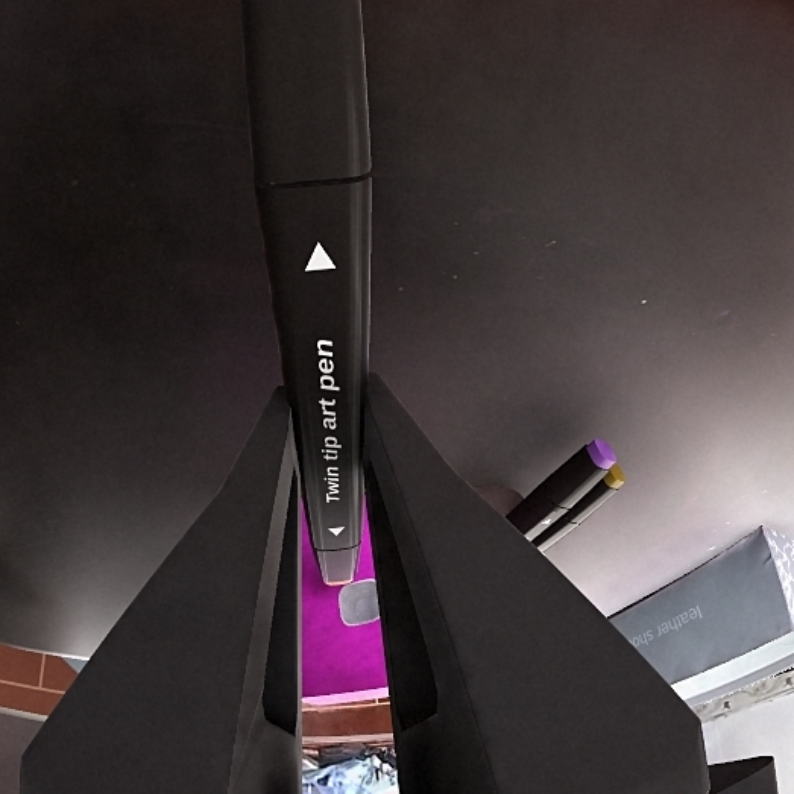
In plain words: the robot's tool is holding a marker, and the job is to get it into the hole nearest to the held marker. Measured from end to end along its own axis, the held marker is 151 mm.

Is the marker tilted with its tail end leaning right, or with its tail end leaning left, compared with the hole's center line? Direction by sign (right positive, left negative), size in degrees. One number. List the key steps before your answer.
Leading end at (337, 570)
50 mm back along its center line: (332, 483)
If it were straight, that would be at (255, 498)
The difference has a component of 71.1 px right
At about 3.91 px/mm, that's 71.1 / 3.91 = 18.2 mm
Its tail end leans asin(18.2 / 50) = 21° that way, so its leading end points left
=> 21
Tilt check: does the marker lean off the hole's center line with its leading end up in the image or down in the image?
down
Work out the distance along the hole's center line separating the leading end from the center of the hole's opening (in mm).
33.7 mm
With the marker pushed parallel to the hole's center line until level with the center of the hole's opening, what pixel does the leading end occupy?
(371, 600)
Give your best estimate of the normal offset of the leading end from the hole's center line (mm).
4.5 mm
